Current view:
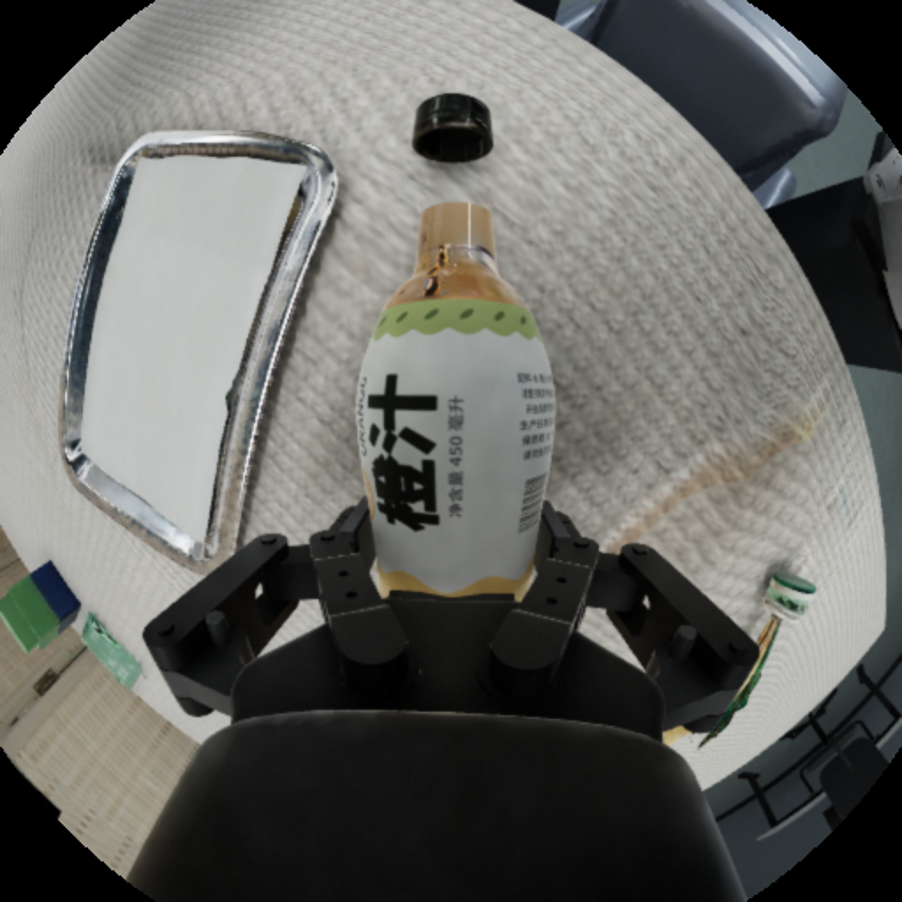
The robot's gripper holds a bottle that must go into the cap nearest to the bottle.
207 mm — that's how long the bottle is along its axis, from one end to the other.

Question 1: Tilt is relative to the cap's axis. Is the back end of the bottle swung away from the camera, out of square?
No
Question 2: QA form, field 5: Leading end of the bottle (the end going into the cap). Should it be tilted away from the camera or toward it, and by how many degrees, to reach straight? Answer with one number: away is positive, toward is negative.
-4.4°
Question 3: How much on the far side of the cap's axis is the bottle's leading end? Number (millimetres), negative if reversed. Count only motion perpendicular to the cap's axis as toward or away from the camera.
-2.1
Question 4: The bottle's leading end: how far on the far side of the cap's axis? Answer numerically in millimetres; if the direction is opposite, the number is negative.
-2.1
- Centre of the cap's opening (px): (452, 146)
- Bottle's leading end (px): (456, 217)
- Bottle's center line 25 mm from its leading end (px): (456, 279)
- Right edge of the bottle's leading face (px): (492, 218)
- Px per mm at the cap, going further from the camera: 1.2
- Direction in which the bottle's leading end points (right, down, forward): [0.00, -0.98, -0.19]
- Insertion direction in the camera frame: [0.01, -0.96, -0.27]
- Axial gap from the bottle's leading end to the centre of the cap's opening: 33.5 mm
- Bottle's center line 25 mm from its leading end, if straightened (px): (455, 280)
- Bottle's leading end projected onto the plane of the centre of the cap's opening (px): (457, 143)
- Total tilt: 4.5 degrees
